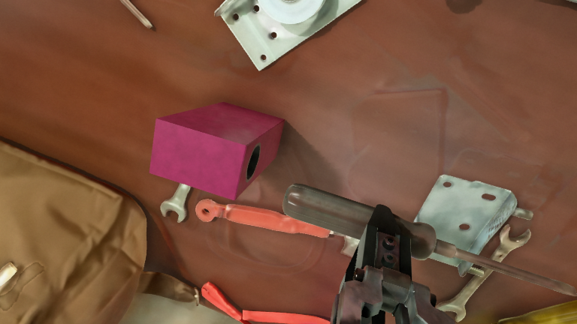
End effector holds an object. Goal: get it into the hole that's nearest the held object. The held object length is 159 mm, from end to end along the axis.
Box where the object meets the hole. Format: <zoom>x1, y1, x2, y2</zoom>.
<zoom>160, 60, 370, 270</zoom>
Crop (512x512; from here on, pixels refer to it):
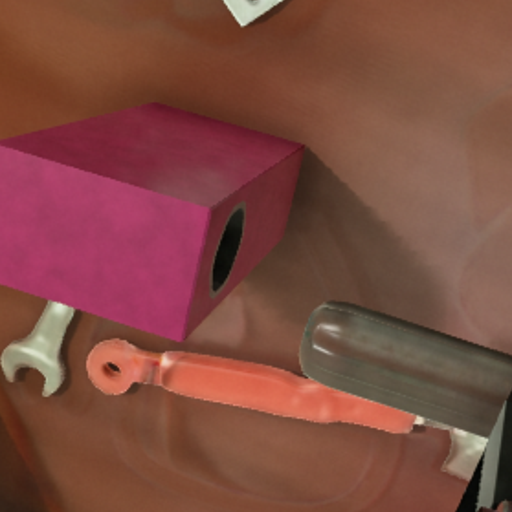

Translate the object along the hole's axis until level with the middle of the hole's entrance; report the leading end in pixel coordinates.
(206, 302)

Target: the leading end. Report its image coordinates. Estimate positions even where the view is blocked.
(305, 333)

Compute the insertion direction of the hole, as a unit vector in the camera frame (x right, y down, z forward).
[-0.95, -0.29, 0.12]

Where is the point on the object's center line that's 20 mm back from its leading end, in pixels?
(386, 360)

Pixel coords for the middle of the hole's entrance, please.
(228, 249)

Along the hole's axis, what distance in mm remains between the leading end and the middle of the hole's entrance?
25.3 mm

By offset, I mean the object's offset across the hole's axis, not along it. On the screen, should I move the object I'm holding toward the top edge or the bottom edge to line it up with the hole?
top

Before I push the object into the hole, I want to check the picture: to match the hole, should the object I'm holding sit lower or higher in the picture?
higher

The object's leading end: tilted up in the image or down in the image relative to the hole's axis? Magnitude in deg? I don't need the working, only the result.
0 deg

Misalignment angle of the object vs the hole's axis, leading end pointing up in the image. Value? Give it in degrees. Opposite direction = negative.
0
